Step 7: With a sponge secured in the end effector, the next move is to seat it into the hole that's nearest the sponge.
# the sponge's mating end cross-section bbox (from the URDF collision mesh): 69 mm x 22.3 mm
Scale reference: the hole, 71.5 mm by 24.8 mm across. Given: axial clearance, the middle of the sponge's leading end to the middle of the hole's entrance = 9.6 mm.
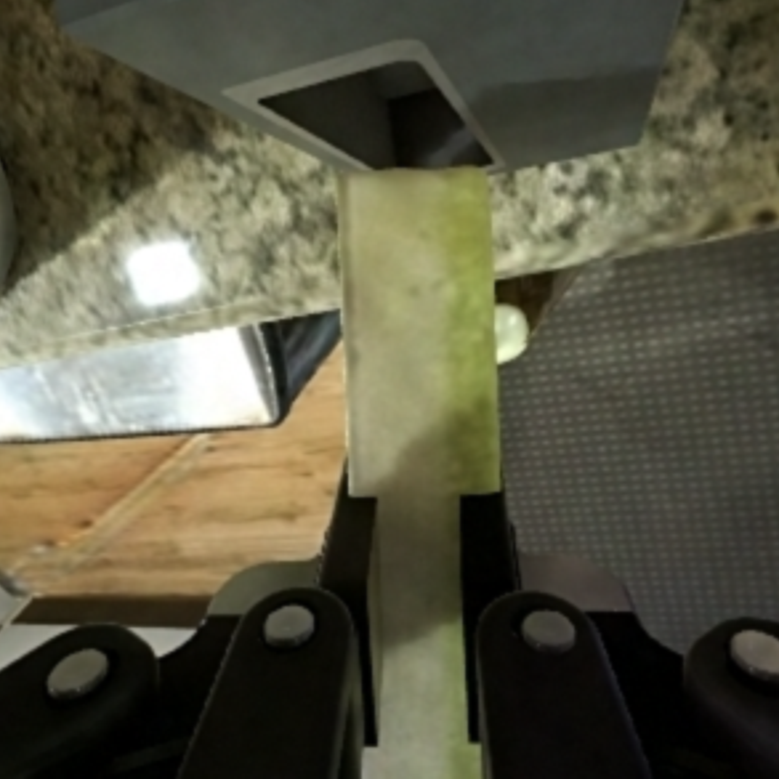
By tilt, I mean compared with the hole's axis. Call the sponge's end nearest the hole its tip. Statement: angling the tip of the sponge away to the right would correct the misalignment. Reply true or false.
false

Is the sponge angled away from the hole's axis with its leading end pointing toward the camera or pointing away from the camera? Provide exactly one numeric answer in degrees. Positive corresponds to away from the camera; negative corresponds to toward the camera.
-5

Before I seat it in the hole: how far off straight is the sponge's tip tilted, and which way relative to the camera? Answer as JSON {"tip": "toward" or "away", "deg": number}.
{"tip": "toward", "deg": 5}

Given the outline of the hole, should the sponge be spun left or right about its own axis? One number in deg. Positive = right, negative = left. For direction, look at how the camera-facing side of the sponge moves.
-16
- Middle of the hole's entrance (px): (405, 140)
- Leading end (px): (411, 190)
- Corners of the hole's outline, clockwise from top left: (253, 100), (416, 55), (496, 164), (399, 184)
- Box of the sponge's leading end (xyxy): [333, 158, 487, 208]
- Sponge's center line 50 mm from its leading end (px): (423, 445)
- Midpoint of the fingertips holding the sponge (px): (426, 499)
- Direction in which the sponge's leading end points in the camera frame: [-0.05, -1.00, -0.01]
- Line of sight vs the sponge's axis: 83°
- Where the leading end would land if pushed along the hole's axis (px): (404, 142)
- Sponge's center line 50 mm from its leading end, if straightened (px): (448, 449)
